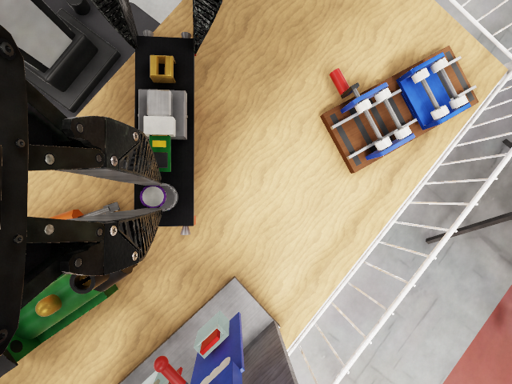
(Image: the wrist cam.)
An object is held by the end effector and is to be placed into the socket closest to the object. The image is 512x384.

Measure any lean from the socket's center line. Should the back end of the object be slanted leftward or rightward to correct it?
It should be slanted leftward.
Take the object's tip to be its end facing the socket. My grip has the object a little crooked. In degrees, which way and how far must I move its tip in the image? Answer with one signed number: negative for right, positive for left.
-13°
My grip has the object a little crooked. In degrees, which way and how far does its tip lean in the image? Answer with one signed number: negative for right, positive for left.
13°
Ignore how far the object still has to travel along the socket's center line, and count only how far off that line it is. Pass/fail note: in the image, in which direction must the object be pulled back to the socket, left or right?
Right
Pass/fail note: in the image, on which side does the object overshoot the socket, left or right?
Left
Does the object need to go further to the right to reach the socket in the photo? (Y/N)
Y
